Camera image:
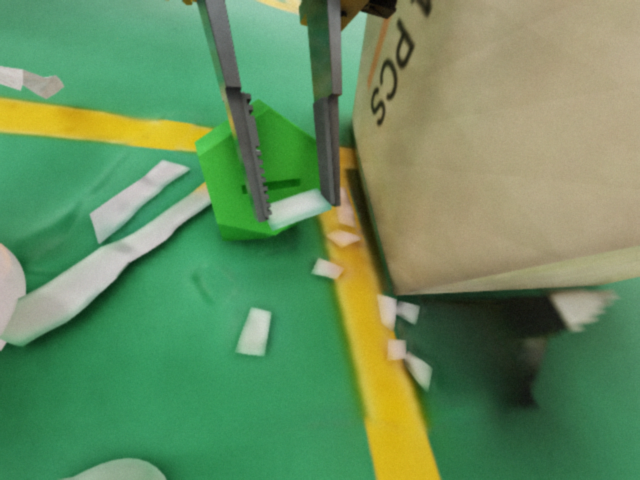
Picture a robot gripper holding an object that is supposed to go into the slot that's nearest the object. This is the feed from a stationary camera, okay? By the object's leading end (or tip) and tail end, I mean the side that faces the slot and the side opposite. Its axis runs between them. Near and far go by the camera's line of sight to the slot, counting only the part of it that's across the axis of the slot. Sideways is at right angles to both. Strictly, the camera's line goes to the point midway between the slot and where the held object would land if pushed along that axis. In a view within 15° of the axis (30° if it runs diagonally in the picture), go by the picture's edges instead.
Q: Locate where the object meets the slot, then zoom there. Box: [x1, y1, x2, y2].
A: [200, 130, 340, 270]
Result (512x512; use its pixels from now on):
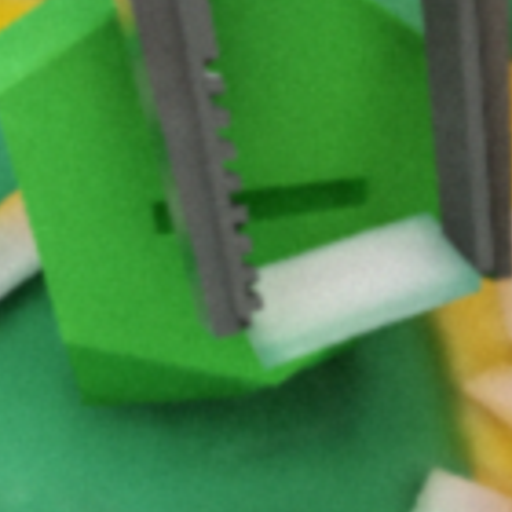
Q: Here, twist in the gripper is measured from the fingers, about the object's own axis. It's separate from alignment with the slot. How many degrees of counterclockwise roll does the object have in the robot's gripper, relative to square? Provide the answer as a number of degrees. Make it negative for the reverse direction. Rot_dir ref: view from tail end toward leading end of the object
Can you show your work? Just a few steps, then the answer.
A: Across its leading end, its midline runs from (222, 284) to (428, 218)
Square in the fingers, that would run from (219, 269) to (427, 232)
So it's rolled about 9° counterclockwise
So: +9
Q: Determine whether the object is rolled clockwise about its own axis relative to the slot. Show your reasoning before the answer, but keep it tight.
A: Across its leading end, its midline runs from (222, 284) to (428, 218)
Matched to the slot, that would run from (219, 268) to (427, 233)
So it's rolled about 9° counterclockwise
So: No
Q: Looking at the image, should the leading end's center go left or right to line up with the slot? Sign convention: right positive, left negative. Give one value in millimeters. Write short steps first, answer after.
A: Leading end at (330, 249), slot at (267, 203)
Gap along the axis ≈ 21.9 mm
Pushed straight in, it lands at (286, 191)
Its miss has a component of 22.3 px right
Scale that way ≈ 5.3 px/mm
Offset = 22.3 / 5.3 = 4.2 mm
So: -4.2
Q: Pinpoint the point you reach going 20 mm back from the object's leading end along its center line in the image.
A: (379, 317)
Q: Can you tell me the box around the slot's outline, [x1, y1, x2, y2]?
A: [151, 175, 368, 235]
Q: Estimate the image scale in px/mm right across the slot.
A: 5.3
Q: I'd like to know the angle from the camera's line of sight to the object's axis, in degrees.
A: 39°
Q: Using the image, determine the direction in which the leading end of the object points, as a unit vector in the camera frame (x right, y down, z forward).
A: [-0.47, -0.65, 0.60]
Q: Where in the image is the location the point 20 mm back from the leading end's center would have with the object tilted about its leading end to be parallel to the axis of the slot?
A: (379, 315)
